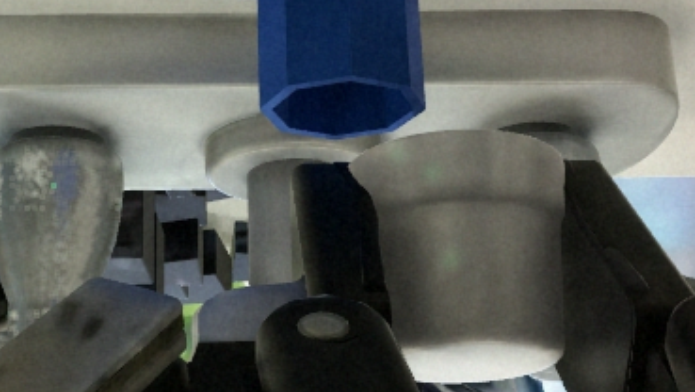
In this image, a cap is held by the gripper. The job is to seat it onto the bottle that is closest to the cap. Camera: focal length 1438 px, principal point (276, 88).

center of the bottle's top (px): (342, 110)
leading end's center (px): (453, 169)
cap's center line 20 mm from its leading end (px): (465, 337)
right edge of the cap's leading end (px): (563, 163)
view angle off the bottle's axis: 67°
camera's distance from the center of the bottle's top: 17.5 cm
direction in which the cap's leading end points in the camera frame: [-0.02, -0.91, 0.41]

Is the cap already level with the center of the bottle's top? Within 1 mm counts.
no
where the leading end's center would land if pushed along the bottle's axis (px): (447, 96)

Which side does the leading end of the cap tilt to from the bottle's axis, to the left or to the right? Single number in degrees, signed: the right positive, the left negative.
0

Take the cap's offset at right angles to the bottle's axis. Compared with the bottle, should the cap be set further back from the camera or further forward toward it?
Further back
